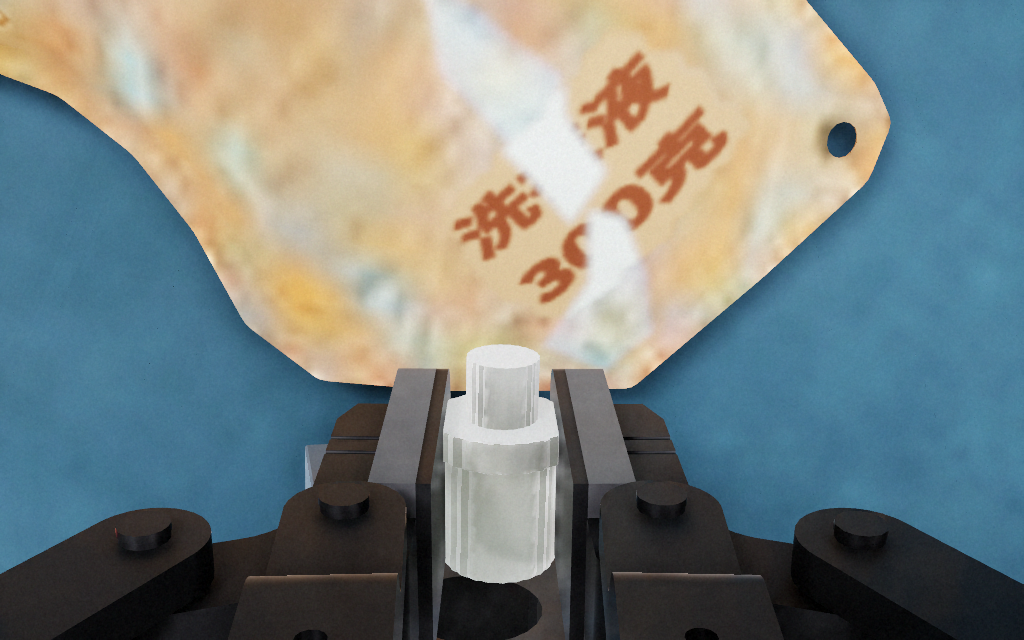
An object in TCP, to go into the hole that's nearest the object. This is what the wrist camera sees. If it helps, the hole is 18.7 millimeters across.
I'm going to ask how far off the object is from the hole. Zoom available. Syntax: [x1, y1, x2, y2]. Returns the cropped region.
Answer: [80, 130, 590, 640]
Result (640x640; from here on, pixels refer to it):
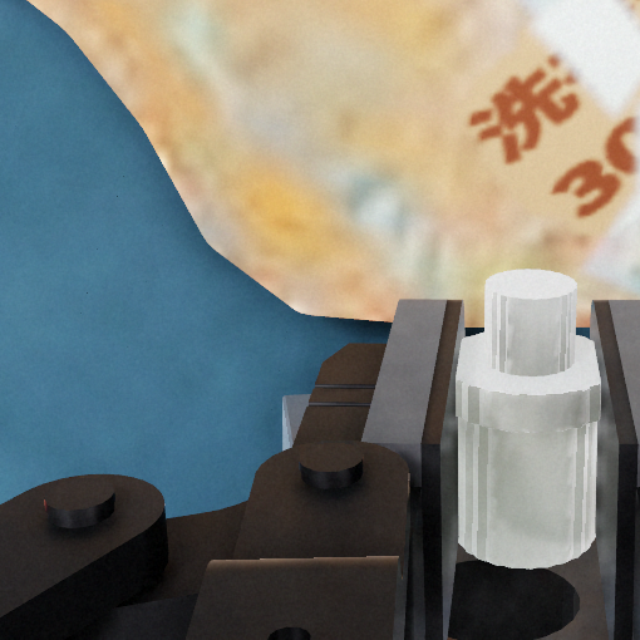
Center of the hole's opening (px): (493, 599)
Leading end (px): (524, 536)
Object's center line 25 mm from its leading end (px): (530, 311)
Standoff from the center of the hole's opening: 1.01 cm
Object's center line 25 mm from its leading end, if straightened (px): (532, 307)
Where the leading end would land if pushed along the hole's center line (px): (521, 623)

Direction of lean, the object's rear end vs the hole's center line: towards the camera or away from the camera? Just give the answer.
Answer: Towards

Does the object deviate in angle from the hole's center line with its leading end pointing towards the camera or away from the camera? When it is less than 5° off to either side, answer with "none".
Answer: none

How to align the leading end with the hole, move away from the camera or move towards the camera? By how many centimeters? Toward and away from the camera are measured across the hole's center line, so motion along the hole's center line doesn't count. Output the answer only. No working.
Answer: Away, 0.51 cm

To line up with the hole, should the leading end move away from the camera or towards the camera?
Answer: Away

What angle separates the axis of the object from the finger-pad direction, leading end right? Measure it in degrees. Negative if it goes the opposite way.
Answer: -1.1

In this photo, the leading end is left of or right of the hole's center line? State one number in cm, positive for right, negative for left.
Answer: 0.31
